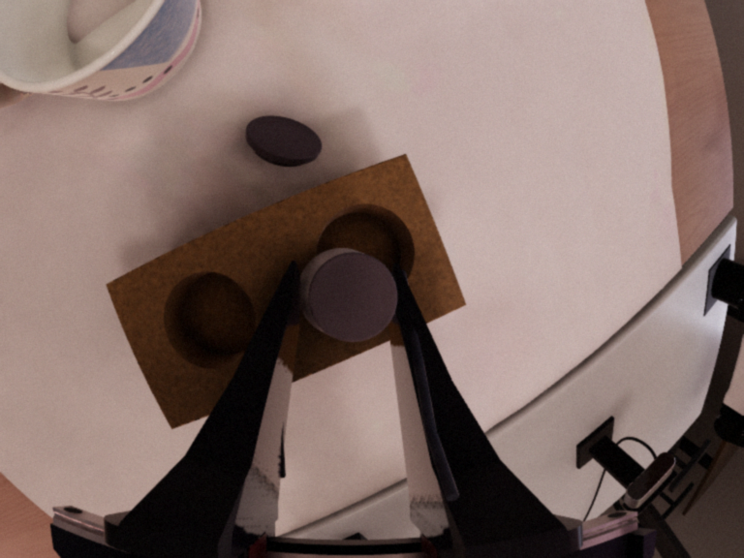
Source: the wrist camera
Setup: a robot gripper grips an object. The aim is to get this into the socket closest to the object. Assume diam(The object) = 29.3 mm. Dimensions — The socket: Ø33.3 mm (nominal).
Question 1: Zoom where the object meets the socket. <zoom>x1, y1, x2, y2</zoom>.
<zoom>230, 150, 500, 420</zoom>
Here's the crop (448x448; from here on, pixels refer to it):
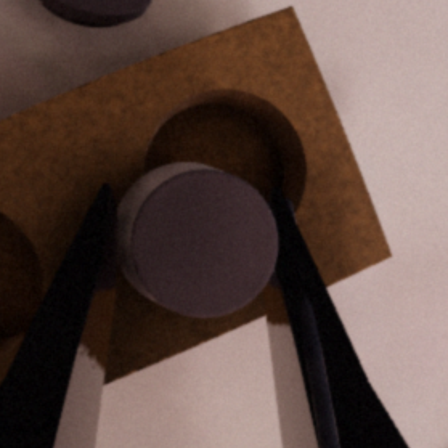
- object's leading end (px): (186, 235)
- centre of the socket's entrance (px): (226, 170)
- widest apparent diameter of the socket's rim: 164 px
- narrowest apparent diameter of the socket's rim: 162 px
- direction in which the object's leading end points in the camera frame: [-0.16, 0.00, 0.99]
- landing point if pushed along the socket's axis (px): (185, 235)
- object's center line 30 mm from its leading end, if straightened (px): (201, 249)
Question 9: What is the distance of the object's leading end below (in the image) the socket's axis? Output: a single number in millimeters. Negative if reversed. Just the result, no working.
13.0
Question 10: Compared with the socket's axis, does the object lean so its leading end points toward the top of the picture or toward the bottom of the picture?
down
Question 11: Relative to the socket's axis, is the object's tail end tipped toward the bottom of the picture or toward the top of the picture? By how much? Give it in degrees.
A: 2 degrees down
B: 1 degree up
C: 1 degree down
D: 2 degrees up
D
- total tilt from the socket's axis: 2 degrees
